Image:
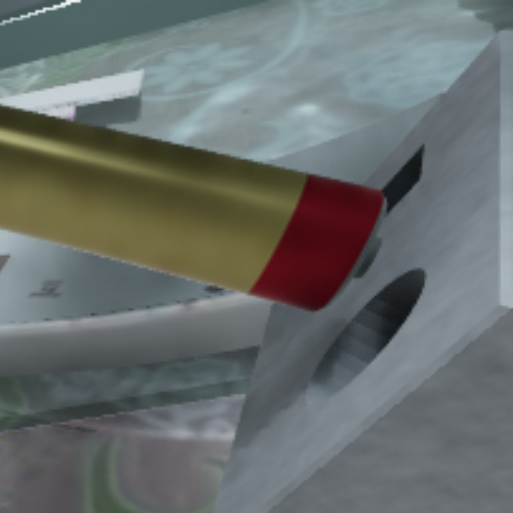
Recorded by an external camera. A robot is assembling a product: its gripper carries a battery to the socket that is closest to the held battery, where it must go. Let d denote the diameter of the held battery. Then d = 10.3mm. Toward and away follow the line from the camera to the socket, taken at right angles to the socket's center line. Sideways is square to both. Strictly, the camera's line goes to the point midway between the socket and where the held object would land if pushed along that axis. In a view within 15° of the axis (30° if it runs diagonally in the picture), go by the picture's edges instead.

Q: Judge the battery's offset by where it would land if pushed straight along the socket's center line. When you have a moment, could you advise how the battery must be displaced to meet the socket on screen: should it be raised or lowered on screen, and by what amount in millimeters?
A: Lowered, 5.5 mm

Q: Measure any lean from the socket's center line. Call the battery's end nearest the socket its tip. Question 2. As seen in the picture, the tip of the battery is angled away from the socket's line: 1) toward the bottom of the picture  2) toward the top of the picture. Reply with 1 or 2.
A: 2

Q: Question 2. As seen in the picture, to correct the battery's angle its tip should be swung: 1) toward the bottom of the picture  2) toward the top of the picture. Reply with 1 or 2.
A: 1

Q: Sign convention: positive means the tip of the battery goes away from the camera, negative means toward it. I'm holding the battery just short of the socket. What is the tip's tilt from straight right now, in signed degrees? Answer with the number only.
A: -3.4

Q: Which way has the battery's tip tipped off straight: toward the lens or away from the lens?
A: Toward the lens, by 3.4°.

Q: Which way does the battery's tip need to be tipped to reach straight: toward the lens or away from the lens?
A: Away from the lens, by 3.4°.
